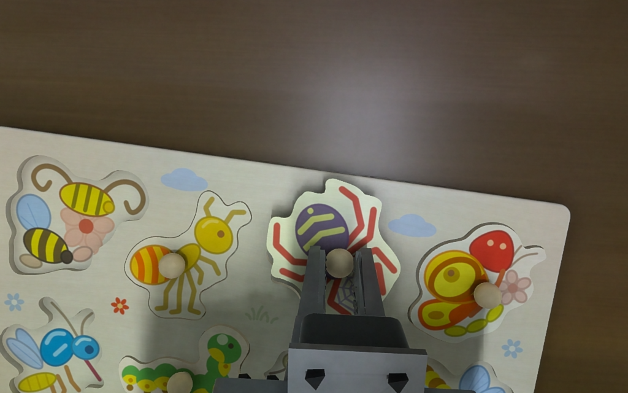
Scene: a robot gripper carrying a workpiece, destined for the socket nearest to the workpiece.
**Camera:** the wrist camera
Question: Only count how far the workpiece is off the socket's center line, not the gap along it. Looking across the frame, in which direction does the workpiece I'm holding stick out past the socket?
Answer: To the right.

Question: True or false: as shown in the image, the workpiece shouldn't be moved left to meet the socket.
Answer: False

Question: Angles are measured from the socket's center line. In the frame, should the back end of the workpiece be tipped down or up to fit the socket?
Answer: down

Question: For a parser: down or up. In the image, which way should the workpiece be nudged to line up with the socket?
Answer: down

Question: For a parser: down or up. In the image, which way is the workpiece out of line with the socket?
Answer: up

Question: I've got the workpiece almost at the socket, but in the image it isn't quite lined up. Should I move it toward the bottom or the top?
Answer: bottom
